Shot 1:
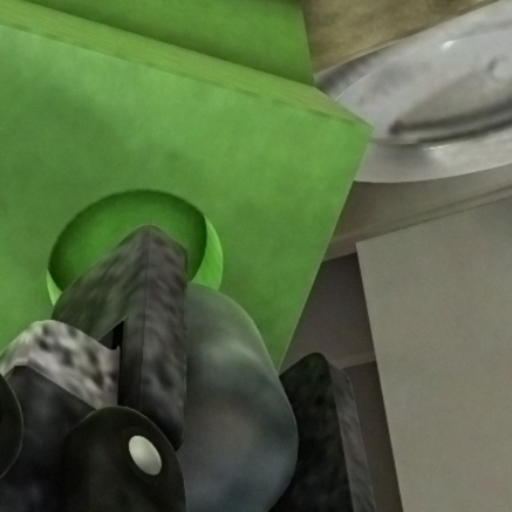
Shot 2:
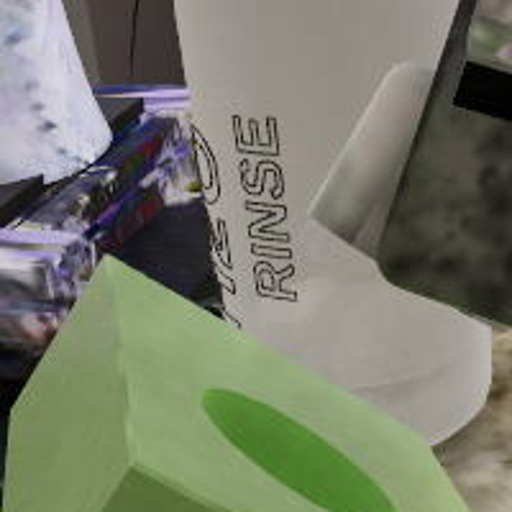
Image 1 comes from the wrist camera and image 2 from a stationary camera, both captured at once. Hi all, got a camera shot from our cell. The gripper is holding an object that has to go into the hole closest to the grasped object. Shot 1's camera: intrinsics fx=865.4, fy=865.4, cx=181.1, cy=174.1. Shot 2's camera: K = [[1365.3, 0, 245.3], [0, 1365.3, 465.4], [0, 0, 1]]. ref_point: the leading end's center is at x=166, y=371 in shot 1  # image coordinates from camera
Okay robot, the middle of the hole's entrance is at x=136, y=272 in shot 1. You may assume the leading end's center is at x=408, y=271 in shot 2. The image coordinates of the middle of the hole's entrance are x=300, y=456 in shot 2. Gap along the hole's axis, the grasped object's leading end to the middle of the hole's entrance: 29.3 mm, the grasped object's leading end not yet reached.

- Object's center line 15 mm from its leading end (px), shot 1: x=179, y=431
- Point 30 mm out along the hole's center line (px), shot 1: x=165, y=356
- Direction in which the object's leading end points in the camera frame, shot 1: [-0.13, -0.34, 0.93]
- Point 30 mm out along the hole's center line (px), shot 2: x=425, y=275
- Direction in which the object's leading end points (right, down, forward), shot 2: [-0.50, 0.83, 0.24]
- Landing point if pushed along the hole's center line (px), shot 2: x=285, y=451
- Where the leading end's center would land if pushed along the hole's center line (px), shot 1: x=138, y=286

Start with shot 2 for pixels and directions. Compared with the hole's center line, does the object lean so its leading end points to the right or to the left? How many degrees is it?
3° right

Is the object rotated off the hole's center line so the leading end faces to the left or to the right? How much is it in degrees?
3° right

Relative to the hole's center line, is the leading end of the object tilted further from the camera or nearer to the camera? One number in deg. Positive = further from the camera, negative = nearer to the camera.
-2

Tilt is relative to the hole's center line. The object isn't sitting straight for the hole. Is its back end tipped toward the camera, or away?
Away

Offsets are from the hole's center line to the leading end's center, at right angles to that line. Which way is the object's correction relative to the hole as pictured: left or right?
Right

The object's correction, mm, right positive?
2 mm

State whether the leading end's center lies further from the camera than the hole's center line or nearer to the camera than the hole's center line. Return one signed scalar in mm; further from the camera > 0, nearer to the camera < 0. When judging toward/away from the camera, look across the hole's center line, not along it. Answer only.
-2

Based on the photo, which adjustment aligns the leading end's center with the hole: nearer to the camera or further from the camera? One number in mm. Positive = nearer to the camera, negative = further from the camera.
-2
